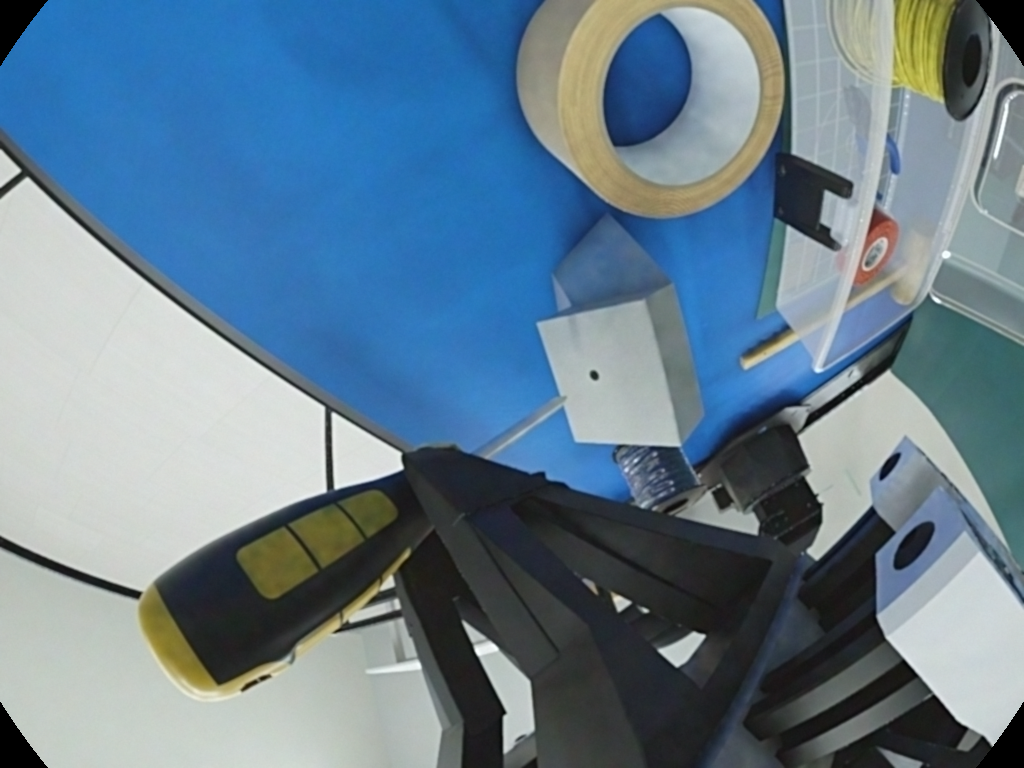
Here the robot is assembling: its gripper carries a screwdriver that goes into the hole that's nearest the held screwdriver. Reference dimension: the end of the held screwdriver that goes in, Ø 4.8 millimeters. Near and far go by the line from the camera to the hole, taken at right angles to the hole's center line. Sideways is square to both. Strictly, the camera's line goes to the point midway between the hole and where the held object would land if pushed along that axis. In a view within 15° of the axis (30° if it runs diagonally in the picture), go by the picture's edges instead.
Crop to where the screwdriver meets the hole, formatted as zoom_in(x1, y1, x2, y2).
zoom_in(490, 330, 610, 450)
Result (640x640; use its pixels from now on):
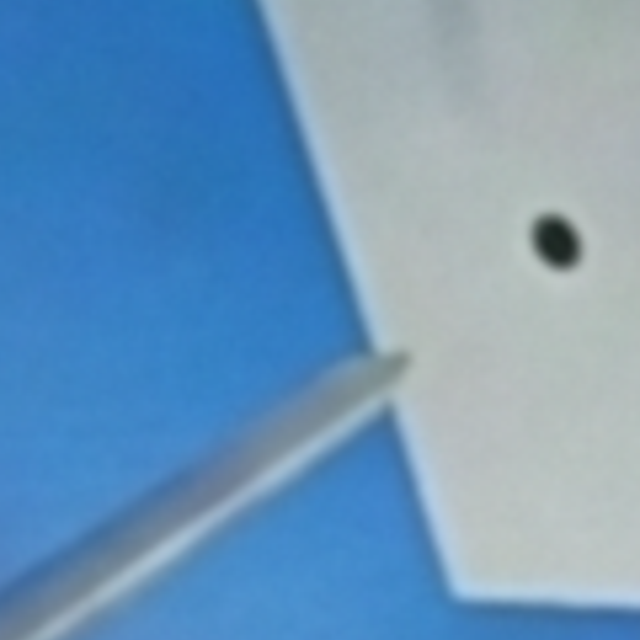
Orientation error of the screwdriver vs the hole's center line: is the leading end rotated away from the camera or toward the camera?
Away
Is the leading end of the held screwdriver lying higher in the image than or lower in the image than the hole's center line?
Lower
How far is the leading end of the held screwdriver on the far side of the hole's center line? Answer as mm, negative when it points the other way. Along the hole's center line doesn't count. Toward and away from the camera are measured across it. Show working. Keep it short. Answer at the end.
Leading end at [405, 357], hole at [556, 242]
Gap along the axis ≈ 20.0 mm
Pushed straight in, it lands at [541, 262]
Its miss has a component of 22.9 px away from the camera
Scale that way ≈ 8.61 px/mm
Offset = 22.9 / 8.61 = 2.7 mm
=> 2.7
